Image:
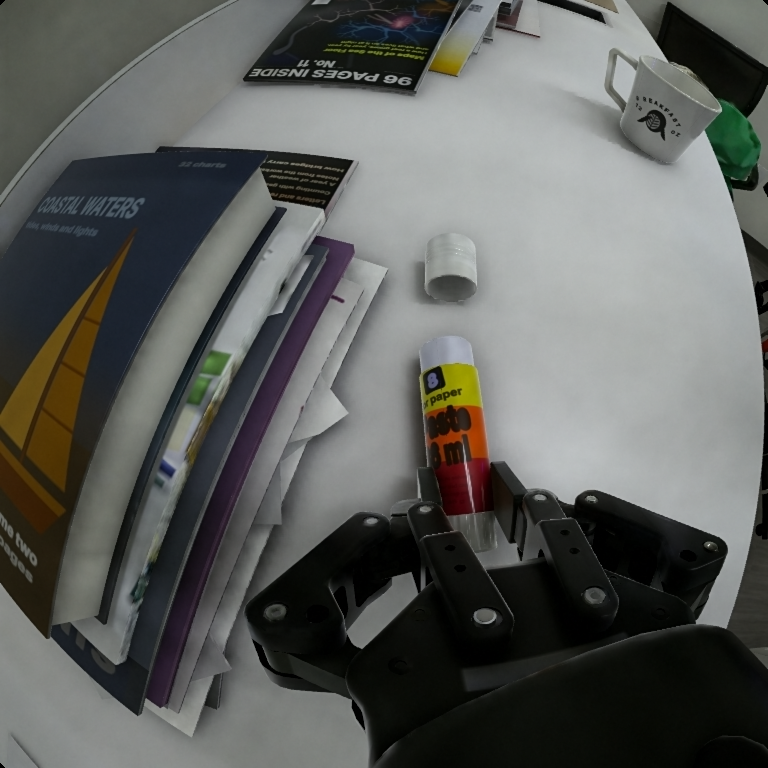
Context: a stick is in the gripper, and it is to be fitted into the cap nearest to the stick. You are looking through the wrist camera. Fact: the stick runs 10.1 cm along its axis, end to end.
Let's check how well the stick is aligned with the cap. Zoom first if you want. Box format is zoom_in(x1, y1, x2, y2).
zoom_in(220, 200, 550, 530)
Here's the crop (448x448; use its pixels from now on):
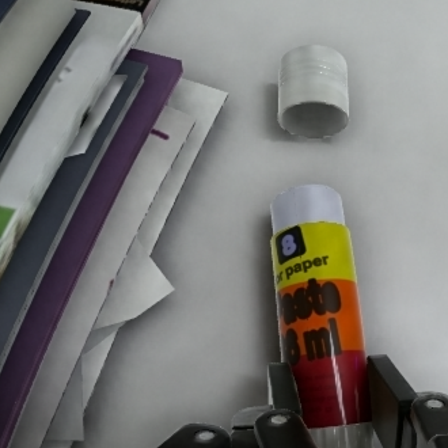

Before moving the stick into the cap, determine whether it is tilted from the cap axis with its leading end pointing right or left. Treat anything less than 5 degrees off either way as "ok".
Left

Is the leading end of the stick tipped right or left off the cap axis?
Left

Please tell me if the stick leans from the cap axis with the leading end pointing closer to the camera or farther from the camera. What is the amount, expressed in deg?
Farther, 1.5 degrees

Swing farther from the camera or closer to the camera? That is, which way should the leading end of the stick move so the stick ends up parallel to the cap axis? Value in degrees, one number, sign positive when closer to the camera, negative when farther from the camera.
1.5
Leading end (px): [305, 197]
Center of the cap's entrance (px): [313, 120]
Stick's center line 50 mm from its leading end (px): [320, 328]
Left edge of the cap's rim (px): [280, 120]
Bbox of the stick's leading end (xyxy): [273, 182, 336, 210]
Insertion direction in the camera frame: [0.08, -0.95, 0.29]
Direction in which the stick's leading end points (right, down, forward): [-0.06, -0.94, 0.33]
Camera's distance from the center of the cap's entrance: 20.7 cm
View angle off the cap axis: 58.1 degrees
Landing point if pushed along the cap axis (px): [305, 121]
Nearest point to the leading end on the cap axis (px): [313, 197]
